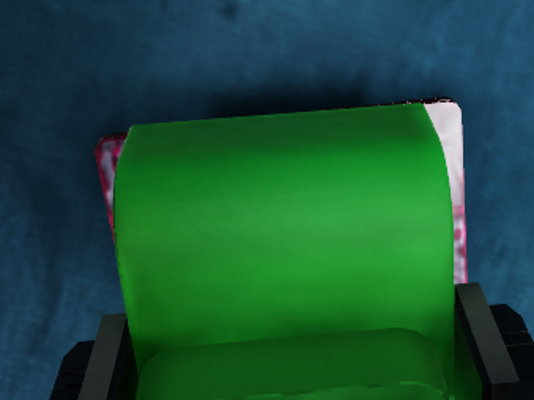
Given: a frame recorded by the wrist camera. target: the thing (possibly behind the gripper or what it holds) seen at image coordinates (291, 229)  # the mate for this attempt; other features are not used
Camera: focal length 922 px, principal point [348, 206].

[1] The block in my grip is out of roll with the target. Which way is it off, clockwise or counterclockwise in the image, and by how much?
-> Clockwise, by 1.6°.
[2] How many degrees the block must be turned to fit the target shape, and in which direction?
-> 1.6° counterclockwise
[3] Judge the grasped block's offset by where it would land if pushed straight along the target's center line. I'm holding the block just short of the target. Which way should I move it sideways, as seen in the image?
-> Right.
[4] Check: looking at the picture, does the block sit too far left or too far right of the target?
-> Too far left
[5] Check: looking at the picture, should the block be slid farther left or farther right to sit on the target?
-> Farther right
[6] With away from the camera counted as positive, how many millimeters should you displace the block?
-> 7 mm
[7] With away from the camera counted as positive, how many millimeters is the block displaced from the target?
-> -7 mm
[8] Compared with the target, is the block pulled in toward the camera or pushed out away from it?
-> Pulled in
